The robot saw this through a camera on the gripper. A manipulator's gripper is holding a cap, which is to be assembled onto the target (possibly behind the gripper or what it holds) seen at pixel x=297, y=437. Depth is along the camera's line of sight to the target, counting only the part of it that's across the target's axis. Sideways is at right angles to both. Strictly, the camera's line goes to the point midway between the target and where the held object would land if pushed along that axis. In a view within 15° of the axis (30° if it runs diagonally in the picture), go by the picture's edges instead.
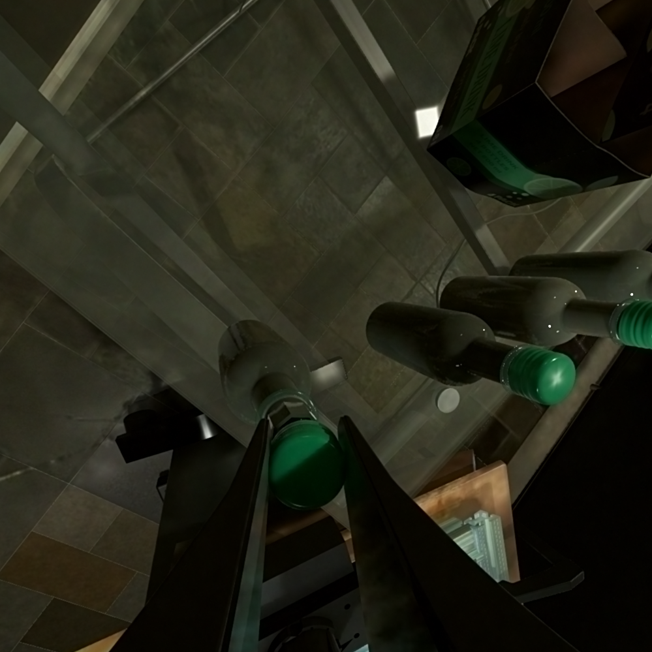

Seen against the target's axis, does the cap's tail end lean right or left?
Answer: Left

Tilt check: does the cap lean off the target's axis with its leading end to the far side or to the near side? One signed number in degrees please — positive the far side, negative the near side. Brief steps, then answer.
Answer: If it were straight, the cap would be seen about 32° from end-on
It's seen about 18° from end-on
Its tail end leans 32 - 18 = 14° to the near side, so its leading end points to the far side
Answer: 14

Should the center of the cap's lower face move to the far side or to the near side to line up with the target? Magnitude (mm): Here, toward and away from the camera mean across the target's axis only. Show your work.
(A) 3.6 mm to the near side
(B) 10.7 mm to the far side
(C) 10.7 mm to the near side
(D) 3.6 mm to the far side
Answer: Leading end at (305, 455), target at (297, 437)
Gap along the axis ≈ 7.5 mm
Pushed straight on, it lands at (299, 446)
Its miss has a component of 8.4 px to the far side
Scale that way ≈ 2.36 px/mm
Offset = 8.4 / 2.36 = 3.6 mm
Answer: A
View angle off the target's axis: 29°
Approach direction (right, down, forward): [-0.32, -0.21, 0.92]
